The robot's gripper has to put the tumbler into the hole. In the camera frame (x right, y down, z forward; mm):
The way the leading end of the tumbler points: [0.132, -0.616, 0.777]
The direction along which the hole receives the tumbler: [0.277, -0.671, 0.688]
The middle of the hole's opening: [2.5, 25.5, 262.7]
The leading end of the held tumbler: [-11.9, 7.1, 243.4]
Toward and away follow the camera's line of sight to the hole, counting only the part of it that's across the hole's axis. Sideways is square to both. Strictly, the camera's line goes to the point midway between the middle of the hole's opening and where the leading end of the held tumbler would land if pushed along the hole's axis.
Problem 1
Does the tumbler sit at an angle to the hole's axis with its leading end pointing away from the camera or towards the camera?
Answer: Away
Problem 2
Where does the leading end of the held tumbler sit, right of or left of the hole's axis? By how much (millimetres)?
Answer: 20.0 mm left
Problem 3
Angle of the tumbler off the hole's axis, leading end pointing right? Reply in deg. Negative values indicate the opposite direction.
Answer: -7
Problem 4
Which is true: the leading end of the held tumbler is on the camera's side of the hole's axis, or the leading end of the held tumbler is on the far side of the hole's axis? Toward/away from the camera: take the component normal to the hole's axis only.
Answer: Camera's side
